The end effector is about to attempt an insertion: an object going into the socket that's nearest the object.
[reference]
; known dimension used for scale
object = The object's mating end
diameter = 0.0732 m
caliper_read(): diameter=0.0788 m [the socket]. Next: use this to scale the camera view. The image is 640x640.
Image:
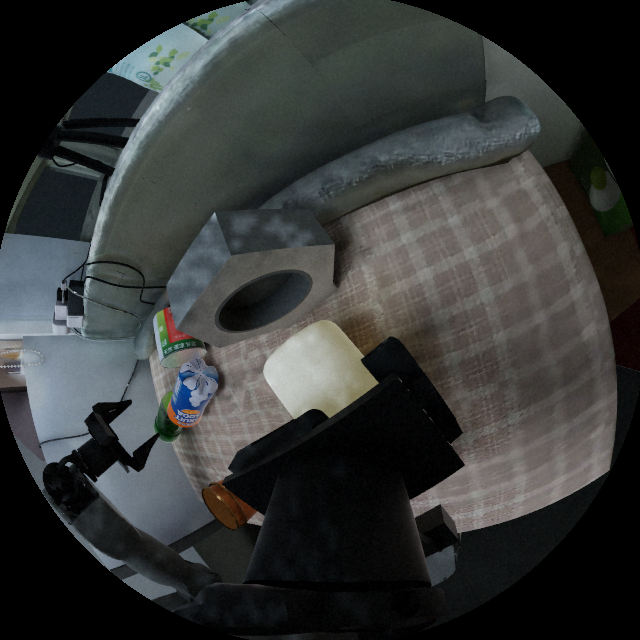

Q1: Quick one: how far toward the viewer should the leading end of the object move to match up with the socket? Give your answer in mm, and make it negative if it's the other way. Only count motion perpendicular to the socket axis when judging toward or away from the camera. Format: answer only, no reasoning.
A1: 16.1

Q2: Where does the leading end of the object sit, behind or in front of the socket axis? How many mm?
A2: 16.1 mm behind

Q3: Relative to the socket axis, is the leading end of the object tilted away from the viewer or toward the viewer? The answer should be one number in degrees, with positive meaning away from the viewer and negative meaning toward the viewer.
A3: 1

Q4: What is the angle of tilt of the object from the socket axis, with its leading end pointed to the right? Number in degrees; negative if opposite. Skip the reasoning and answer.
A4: -10

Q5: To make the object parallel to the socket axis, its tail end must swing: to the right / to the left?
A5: left

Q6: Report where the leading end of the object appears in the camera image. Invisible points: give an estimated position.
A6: [296, 345]

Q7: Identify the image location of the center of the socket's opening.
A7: [265, 305]

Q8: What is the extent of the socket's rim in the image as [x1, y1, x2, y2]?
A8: [218, 272, 308, 331]

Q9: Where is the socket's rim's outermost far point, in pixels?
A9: [273, 320]

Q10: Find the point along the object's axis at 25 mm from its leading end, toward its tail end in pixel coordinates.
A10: [314, 369]

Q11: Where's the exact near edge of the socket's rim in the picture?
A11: [253, 282]

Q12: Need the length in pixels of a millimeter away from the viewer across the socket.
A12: 0.5

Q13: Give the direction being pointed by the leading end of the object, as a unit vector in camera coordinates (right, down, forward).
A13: [-0.62, -0.75, 0.25]

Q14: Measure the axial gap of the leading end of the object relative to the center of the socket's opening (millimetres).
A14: 37.0

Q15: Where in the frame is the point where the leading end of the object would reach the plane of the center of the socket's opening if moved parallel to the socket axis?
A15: [276, 308]

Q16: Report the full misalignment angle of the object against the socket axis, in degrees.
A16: 10
